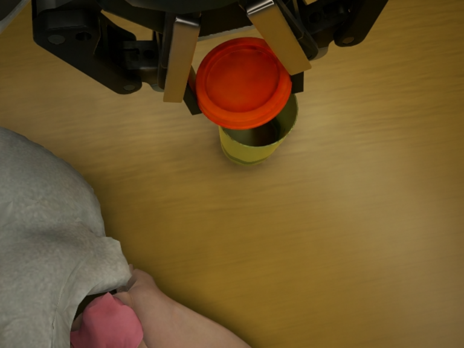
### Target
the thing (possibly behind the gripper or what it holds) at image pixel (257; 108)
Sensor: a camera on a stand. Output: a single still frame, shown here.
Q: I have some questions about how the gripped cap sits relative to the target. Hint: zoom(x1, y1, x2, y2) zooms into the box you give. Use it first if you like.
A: zoom(140, 0, 320, 180)
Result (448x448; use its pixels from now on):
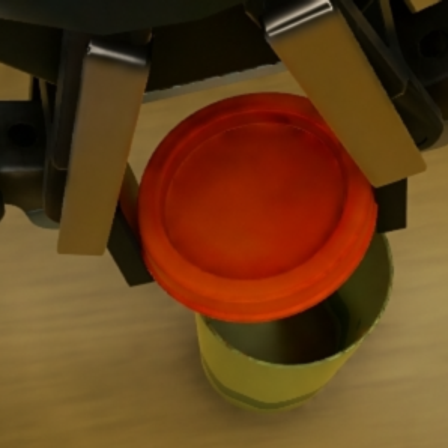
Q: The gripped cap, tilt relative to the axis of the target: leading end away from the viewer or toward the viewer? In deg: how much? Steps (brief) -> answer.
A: If it were straight, the gripped cap would be seen about 28° from end-on
It's seen about 32° from end-on
Its top leans 32 - 28 = 4° away from the viewer, so its leading end points toward the viewer
Final answer: toward, 4°
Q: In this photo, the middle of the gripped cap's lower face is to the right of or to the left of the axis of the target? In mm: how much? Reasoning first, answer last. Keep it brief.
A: Leading end at (257, 210), target at (292, 269)
Gap along the axis ≈ 11.5 mm
Pushed straight on, it lands at (257, 235)
Its miss has a component of 37.3 px to the left
Scale that way ≈ 4.54 px/mm
Offset = 37.3 / 4.54 = 8.2 mm
Final answer: left, 8.2 mm
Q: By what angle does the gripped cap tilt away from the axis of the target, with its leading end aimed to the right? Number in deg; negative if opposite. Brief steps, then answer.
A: Leading end at (257, 210)
10 mm back along its center line: (252, 184)
If it were straight, that would be at (258, 187)
The difference has a component of 6.2 px to the left
At about 4.91 px/mm, that's 6.2 / 4.91 = 1.3 mm
Its top leans asin(1.3 / 10) = 7° that way, so its leading end points to the right
Final answer: 7
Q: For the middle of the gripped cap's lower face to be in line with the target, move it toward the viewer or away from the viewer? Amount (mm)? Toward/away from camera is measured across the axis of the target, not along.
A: toward, 7.9 mm
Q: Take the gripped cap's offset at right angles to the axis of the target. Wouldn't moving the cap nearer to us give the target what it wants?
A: Yes
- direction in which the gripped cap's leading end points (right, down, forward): [0.14, 0.35, 0.93]
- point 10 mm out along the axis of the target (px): (294, 250)
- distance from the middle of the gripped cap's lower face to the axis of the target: 11.4 mm
